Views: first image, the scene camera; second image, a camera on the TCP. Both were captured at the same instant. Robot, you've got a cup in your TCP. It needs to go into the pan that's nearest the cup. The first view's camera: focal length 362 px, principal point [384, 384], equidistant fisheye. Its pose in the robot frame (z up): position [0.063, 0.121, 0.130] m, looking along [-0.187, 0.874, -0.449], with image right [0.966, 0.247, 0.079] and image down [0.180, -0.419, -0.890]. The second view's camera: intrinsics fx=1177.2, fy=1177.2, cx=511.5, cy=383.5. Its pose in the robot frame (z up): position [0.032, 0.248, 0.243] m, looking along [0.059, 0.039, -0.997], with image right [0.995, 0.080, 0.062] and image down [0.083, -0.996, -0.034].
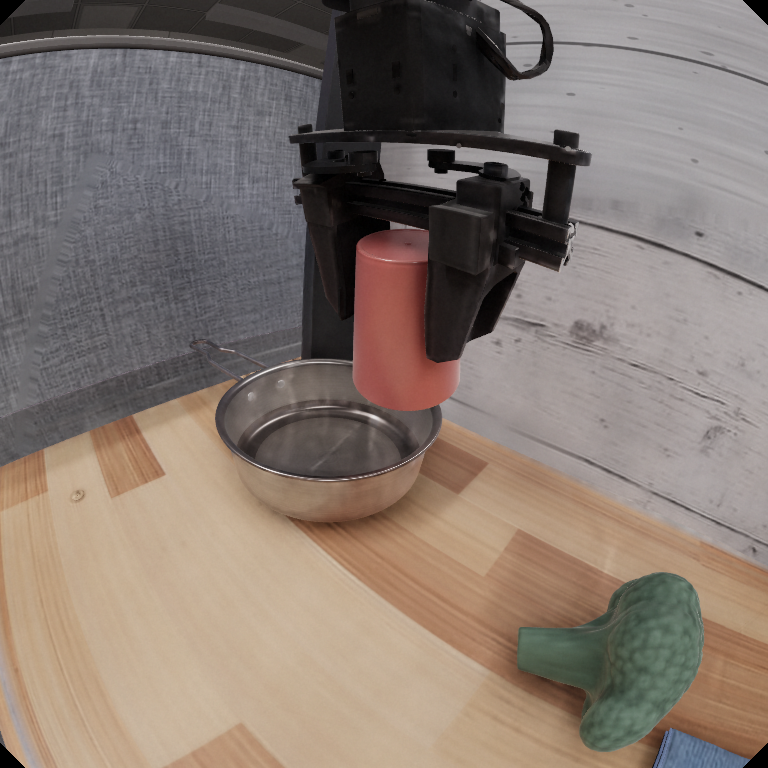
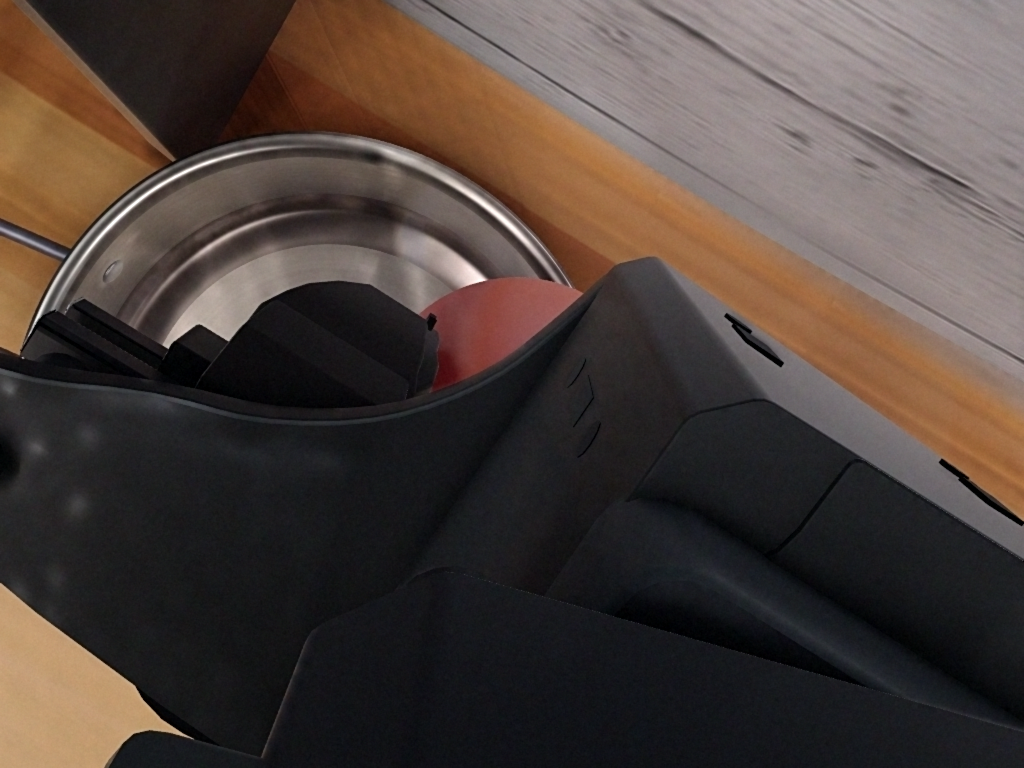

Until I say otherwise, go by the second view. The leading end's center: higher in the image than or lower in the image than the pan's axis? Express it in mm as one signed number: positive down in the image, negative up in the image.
-1

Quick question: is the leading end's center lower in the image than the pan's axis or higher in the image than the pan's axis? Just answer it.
Higher

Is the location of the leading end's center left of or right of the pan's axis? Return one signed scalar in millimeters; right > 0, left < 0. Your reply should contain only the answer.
31

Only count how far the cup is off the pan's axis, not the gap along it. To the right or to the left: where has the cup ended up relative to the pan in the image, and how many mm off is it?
To the right, 31 mm

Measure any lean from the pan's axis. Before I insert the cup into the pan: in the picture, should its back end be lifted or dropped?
Lifted

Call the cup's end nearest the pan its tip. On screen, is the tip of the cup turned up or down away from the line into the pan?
up

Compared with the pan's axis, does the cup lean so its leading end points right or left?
Right
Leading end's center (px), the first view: [406, 373]
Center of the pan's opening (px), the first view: [328, 405]
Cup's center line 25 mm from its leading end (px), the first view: [407, 318]
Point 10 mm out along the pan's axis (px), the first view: [328, 384]
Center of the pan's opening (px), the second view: [314, 428]
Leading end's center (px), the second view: [516, 419]
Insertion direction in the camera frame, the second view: [-0.06, 0.03, 1.00]
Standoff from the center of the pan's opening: 20 mm
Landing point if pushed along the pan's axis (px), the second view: [508, 420]
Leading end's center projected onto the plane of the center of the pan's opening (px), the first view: [401, 415]

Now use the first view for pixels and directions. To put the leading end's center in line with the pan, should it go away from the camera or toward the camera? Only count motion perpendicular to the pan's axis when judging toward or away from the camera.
Away

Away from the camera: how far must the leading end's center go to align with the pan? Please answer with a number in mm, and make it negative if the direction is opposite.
5

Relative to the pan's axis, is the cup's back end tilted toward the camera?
Yes

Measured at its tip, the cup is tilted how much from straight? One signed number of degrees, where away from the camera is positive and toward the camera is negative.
+15°
